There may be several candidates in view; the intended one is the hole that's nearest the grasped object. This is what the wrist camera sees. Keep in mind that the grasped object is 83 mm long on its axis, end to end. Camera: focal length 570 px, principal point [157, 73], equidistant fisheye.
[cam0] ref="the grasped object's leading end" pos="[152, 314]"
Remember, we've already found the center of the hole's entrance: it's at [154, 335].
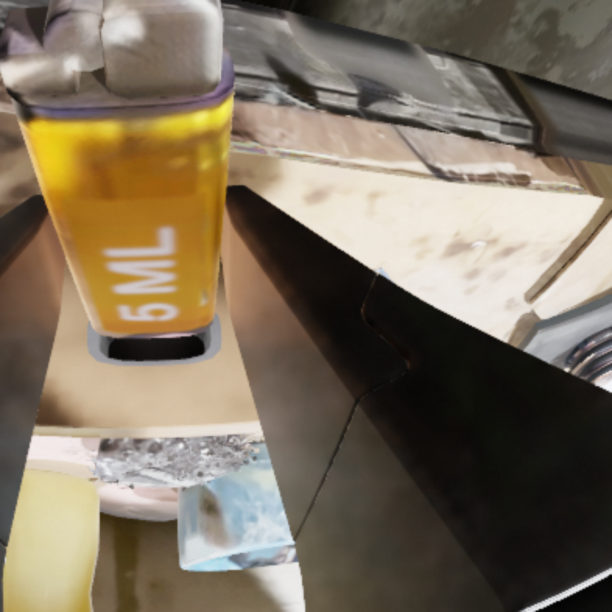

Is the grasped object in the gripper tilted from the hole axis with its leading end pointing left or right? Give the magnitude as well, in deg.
Right, 1 deg
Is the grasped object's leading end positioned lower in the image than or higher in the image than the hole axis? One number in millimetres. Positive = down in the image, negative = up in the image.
0
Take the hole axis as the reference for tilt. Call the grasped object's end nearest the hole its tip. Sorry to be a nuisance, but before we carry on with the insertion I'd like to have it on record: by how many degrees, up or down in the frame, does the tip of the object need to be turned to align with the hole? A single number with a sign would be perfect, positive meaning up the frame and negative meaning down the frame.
+7°
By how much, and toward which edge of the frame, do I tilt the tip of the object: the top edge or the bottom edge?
7° toward the top edge
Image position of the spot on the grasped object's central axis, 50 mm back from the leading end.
[134, 179]
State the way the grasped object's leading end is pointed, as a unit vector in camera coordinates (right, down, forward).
[0.04, 0.73, 0.68]
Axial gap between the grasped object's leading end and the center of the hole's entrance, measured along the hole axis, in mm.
Unclear from nearly end-on: about 12 to 27 mm. A side view would help.
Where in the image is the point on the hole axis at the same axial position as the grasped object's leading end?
[151, 314]
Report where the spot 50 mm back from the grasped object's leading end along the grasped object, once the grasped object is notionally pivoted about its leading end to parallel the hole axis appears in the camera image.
[141, 215]
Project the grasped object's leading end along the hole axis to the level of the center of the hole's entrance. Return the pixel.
[154, 335]
